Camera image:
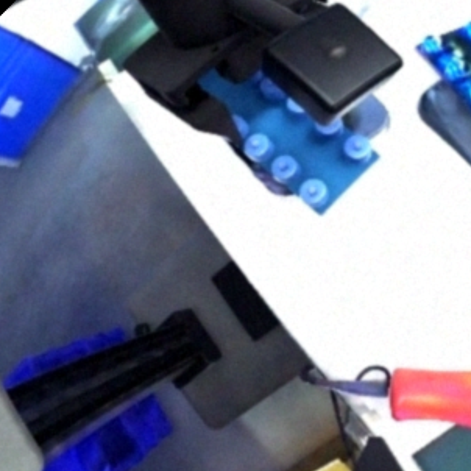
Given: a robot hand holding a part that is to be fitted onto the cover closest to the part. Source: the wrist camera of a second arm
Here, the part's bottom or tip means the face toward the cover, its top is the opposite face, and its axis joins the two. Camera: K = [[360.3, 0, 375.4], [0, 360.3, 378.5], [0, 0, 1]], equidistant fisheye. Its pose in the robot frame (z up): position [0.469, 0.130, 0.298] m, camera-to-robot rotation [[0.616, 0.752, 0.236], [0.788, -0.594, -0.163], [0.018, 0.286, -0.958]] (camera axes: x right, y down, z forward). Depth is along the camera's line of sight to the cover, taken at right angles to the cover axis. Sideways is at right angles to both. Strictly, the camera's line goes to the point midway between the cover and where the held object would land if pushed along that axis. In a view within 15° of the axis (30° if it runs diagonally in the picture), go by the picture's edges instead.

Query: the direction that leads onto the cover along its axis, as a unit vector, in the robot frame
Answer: [0.00, 0.00, -1.00]
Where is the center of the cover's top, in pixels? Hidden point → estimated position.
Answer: [296, 112]
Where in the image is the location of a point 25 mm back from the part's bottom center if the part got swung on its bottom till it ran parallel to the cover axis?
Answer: [262, 109]
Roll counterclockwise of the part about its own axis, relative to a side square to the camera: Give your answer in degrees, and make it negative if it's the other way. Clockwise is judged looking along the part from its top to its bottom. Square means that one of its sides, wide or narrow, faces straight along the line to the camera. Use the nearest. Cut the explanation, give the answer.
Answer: 15
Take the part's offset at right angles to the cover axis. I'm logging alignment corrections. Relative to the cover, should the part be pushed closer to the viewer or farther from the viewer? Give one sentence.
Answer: It should be pushed farther from the viewer.
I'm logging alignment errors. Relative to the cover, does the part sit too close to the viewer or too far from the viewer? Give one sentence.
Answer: It sits too close to the viewer.
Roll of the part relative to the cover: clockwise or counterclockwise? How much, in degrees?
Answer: counterclockwise, 8°
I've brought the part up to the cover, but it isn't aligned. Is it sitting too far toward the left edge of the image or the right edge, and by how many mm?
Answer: The left edge, 20.7 mm
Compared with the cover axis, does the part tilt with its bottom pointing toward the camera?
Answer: no
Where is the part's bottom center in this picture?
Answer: [270, 122]
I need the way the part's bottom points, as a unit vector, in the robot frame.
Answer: [-0.03, 0.01, -1.00]
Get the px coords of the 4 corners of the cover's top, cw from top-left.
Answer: [204, 116], [313, 36], [399, 120], [281, 206]
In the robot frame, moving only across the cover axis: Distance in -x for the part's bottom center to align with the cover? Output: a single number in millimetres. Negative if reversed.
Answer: 1.3
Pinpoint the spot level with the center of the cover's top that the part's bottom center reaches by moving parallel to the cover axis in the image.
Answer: [276, 129]
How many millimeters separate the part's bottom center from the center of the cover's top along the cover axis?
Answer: Unclear from this far: about 6 to 39 mm. A closer look would settle it.
